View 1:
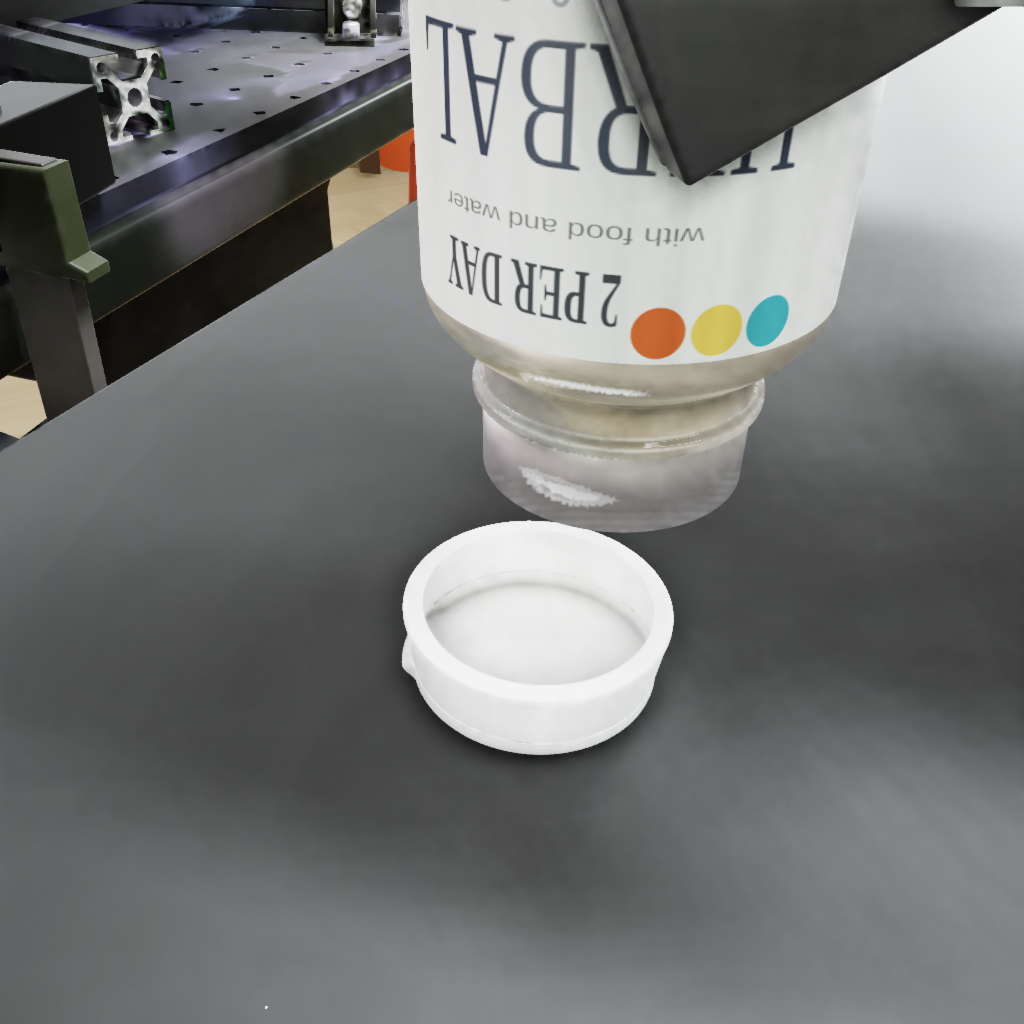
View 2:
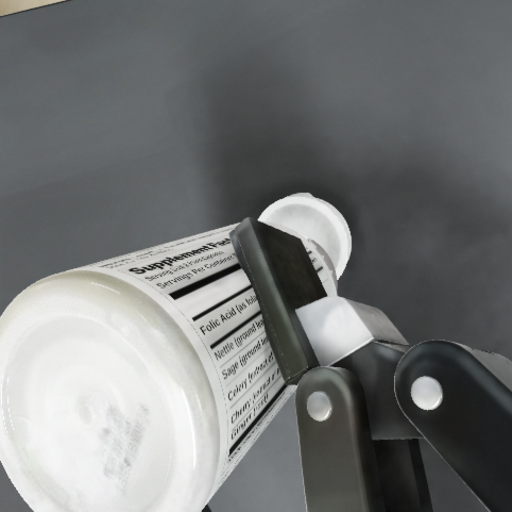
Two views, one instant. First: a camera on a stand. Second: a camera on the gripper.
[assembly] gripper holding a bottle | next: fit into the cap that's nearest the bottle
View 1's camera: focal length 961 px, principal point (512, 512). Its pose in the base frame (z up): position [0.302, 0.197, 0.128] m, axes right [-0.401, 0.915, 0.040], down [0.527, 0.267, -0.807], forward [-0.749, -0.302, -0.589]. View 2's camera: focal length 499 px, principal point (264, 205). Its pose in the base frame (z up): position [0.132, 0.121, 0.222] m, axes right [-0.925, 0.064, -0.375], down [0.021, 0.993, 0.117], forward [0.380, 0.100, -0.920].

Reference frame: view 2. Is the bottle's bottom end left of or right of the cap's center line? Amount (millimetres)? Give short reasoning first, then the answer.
Leading end at (289, 280), cap at (298, 246)
Gap along the axis ≈ 25.7 mm
Pushed straight in, it lands at (310, 264)
Its miss has a component of 12.3 px right
Scale that way ≈ 2.35 px/mm
Offset = 12.3 / 2.35 = 5.2 mm
=> right, 5.2 mm
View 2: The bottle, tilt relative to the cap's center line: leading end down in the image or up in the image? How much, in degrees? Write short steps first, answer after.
Leading end at (289, 280)
50 mm back along its center line: (225, 322)
If it were straight, that would be at (228, 328)
The difference has a component of 4.9 px up in the image
At about 3.6 px/mm, that's 4.9 / 3.6 = 1.4 mm
Its back end leans asin(1.4 / 50) = 2° that way, so its leading end points down in the image
=> down, 2 deg
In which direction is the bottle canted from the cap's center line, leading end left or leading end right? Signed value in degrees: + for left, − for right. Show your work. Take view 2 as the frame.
Leading end at (289, 280)
50 mm back along its center line: (225, 322)
If it were straight, that would be at (228, 328)
The difference has a component of 2.4 px left
At about 3.4 px/mm, that's 2.4 / 3.4 = 0.7 mm
Its back end leans asin(0.7 / 50) = 1° that way, so its leading end points right
=> -1
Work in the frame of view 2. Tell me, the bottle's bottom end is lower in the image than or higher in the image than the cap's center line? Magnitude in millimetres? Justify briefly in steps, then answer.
Leading end at (289, 280), cap at (298, 246)
Gap along the axis ≈ 25.7 mm
Pushed straight in, it lands at (310, 264)
Its miss has a component of 16.7 px down in the image
Scale that way ≈ 2.4 px/mm
Offset = 16.7 / 2.4 = 7.0 mm
=> lower, 7.0 mm
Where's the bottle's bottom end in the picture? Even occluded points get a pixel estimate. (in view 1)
(610, 455)
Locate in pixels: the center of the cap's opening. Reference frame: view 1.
(538, 600)
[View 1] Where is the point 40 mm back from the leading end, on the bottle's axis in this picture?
(635, 158)
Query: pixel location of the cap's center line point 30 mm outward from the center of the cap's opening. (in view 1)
(551, 432)
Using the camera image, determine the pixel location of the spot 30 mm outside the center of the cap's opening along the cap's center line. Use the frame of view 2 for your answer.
(271, 262)
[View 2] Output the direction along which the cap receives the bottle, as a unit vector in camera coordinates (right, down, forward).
[0.37, -0.12, 0.92]
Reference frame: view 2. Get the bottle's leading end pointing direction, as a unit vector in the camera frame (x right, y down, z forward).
[0.39, -0.09, 0.92]
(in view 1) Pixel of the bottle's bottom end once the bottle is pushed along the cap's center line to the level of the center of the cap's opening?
(593, 596)
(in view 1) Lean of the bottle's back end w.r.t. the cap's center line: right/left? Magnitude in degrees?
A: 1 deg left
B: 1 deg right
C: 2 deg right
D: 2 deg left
D
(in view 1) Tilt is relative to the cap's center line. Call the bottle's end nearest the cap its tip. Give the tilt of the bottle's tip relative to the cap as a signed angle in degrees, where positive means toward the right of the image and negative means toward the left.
+2°
